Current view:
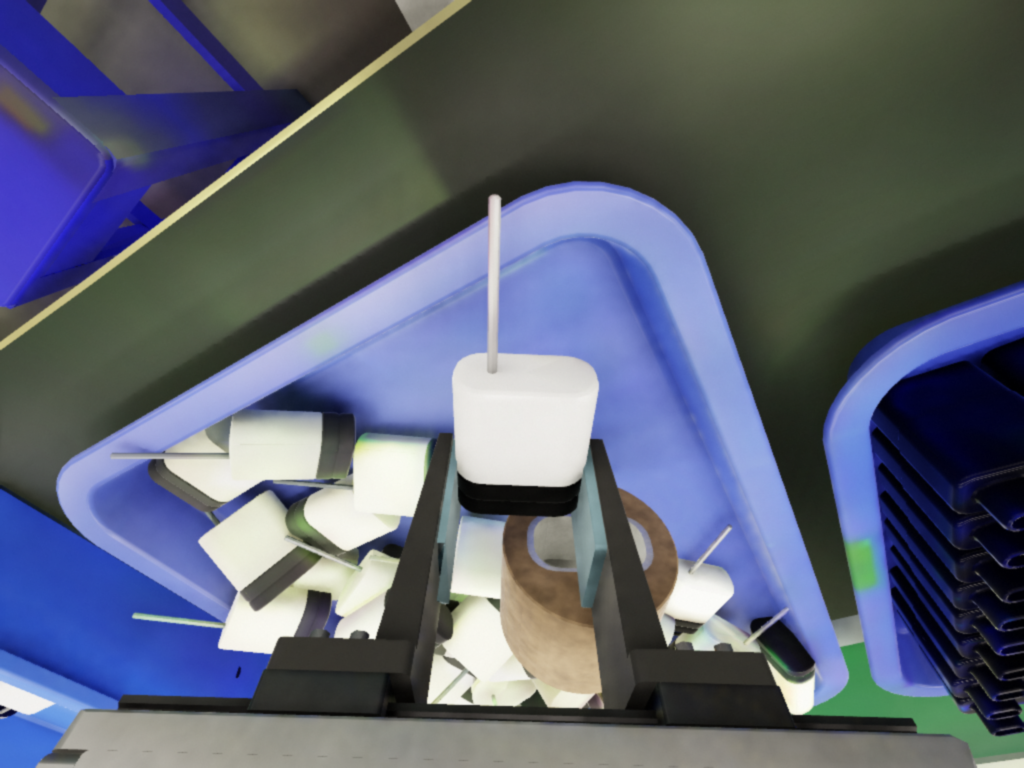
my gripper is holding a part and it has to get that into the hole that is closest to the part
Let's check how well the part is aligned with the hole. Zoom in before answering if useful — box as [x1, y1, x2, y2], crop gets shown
[230, 130, 740, 640]
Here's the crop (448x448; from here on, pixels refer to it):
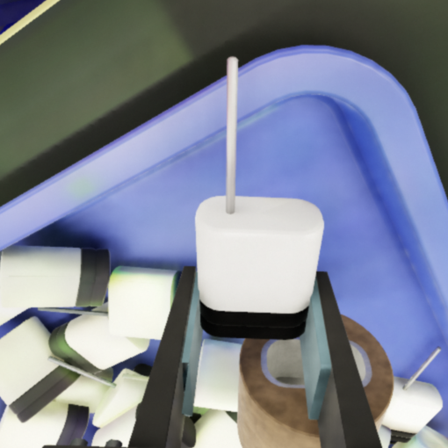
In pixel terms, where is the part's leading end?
(253, 317)
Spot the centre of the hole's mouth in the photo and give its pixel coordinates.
(315, 361)
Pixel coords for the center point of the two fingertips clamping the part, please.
(253, 300)
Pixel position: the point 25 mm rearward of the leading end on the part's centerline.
(256, 266)
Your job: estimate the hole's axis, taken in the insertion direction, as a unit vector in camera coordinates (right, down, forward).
[-0.04, 0.82, 0.57]
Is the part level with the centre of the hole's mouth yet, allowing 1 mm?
No
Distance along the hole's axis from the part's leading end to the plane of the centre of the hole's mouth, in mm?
27.6 mm
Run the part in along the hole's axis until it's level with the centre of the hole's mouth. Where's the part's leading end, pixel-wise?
(250, 363)
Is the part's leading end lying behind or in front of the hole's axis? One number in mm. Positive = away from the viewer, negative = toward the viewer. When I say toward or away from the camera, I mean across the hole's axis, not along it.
-6.7
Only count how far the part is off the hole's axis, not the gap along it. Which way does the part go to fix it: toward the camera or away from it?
Away from the camera, 6.7 mm.
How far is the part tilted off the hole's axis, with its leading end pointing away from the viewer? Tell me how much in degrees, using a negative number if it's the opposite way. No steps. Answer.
0
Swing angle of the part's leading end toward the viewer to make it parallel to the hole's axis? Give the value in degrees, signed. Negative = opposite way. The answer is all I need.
0
